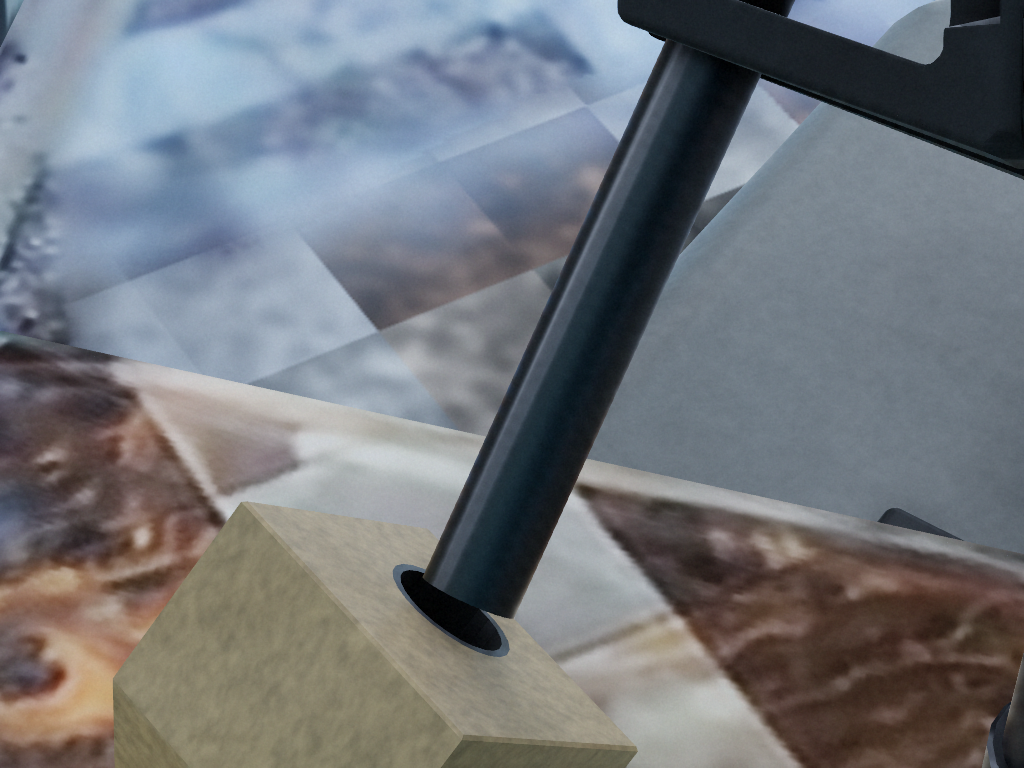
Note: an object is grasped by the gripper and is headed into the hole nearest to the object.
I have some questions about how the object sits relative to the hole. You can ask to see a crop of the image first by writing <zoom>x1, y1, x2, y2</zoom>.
<zoom>310, 268, 810, 768</zoom>
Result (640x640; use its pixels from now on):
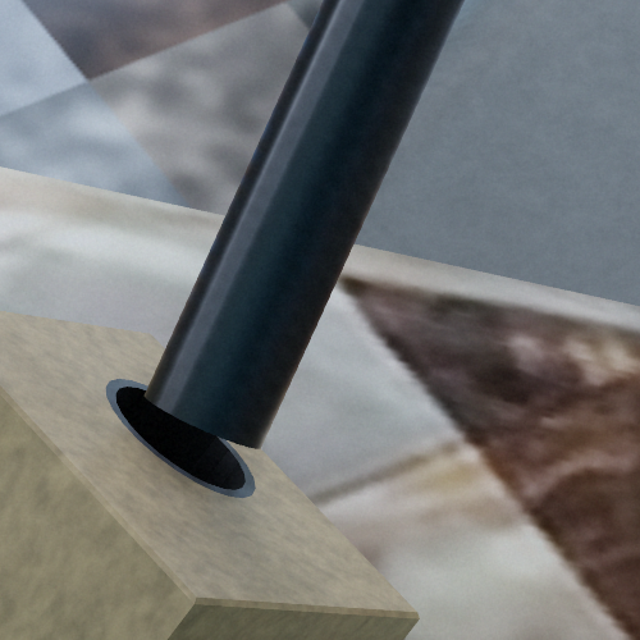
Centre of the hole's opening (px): (180, 437)
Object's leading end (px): (202, 421)
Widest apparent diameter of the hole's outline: 158 px
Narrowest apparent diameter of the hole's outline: 49 px
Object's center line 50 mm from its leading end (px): (354, 87)
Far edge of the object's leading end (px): (210, 415)
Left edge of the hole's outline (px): (117, 390)
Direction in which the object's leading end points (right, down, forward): [-0.41, 0.91, 0.07]
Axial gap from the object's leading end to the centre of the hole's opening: 5.2 mm
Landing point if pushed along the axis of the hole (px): (181, 450)
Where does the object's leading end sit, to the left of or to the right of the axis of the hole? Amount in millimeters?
Right, 1.0 mm
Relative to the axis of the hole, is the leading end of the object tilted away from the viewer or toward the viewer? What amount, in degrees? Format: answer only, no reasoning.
Toward, 10°
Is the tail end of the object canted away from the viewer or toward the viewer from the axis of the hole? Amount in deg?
Away, 10°
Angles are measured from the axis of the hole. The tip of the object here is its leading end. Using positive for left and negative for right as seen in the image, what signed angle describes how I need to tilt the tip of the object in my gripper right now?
12°
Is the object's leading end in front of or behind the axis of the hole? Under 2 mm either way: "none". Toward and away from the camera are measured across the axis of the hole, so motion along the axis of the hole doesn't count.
In front
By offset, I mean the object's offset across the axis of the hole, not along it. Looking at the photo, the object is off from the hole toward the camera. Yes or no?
Yes
